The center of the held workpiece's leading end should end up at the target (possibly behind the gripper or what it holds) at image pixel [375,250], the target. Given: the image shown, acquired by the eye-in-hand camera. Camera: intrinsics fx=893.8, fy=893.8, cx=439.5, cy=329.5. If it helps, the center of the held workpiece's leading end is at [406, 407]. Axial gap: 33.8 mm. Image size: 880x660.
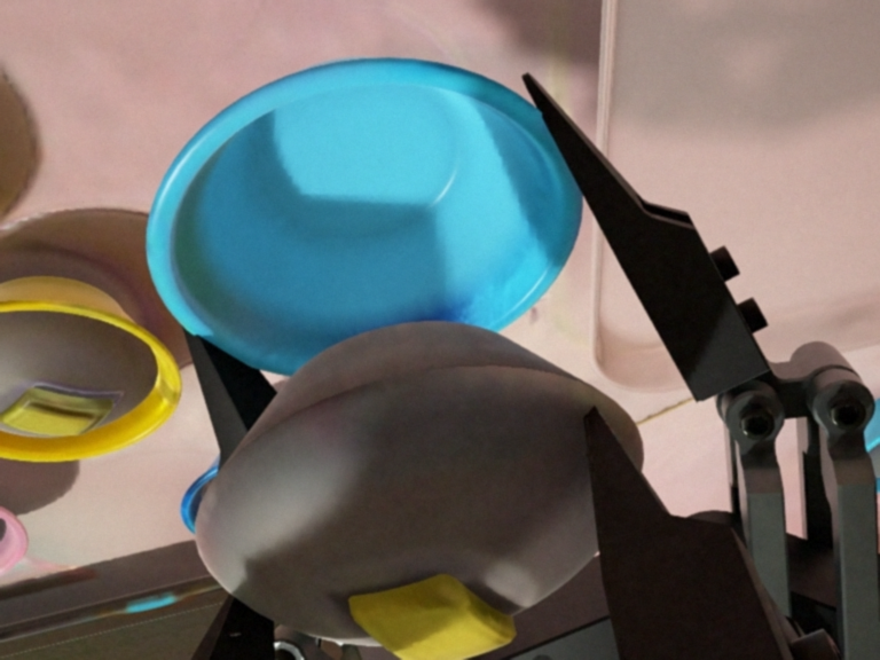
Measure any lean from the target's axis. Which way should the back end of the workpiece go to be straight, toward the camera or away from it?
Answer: Away from the camera, by 2°.

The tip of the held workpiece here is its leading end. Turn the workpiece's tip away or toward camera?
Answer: toward

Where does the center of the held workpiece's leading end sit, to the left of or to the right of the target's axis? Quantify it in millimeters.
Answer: 0.6 mm left
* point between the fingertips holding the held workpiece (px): [419, 500]
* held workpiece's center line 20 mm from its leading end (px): [431, 521]
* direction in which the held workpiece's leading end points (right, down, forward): [-0.20, -0.74, 0.64]
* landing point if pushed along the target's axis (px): [372, 251]
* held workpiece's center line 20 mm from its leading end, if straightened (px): [431, 524]
